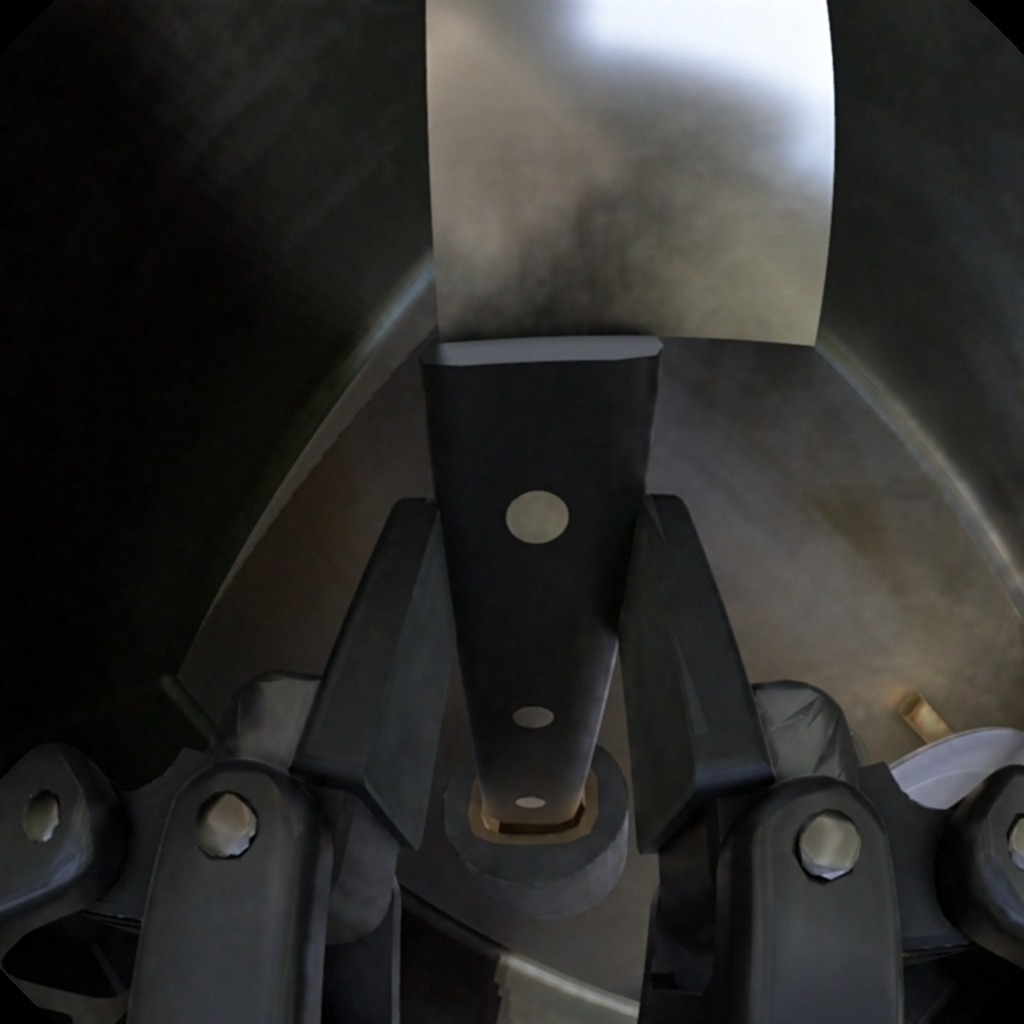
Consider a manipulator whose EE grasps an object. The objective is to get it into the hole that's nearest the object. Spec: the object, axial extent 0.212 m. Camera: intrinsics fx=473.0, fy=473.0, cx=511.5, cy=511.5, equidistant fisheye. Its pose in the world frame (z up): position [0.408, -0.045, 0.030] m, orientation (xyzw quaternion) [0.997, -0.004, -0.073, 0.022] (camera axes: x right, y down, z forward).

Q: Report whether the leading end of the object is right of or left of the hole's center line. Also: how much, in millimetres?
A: 0.4 mm right
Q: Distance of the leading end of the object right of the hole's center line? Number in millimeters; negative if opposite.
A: 0.4
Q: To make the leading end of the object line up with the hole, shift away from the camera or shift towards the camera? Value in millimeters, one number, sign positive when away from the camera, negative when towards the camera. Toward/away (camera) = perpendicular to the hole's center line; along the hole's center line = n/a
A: -0.2
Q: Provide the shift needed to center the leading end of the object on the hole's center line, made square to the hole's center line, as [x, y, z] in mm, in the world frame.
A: [-0.2, -0.2, 0.3]
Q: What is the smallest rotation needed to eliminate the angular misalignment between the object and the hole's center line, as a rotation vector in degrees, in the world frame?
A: [-5, -4, 8]
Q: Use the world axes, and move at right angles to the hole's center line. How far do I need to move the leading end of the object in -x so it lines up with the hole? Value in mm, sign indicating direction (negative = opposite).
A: 0.2
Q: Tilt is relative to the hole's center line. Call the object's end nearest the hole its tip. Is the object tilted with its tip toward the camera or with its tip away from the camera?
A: It's tilted 8° with its tip away from the camera.
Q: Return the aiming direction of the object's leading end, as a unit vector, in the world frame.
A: [-0.05, -0.86, -0.51]
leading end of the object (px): x=531, y=791
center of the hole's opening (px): x=532, y=799
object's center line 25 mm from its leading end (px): x=532, y=752
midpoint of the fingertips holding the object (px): x=538, y=555
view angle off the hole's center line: 29°
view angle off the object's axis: 23°
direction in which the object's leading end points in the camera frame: [0.03, 0.83, 0.55]
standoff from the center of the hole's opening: 4.2 mm
